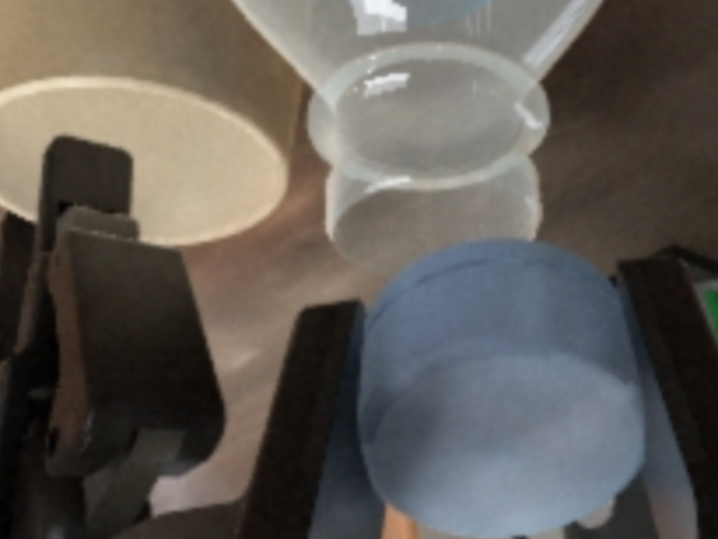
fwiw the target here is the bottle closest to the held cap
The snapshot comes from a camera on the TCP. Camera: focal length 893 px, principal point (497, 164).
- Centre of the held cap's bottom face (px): (495, 342)
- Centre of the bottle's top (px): (435, 230)
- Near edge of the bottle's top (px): (428, 172)
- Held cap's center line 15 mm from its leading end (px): (505, 447)
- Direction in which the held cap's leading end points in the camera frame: [-0.07, -0.54, 0.84]
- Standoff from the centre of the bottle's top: 15.2 mm
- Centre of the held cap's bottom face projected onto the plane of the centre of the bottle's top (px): (485, 227)
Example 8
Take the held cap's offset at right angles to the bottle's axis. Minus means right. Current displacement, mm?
-6.3 mm
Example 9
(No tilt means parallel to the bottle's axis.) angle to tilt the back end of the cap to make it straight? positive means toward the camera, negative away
-24°
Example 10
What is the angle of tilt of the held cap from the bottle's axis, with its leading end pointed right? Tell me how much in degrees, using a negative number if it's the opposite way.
+1
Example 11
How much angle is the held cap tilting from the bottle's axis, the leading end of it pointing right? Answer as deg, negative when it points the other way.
+1
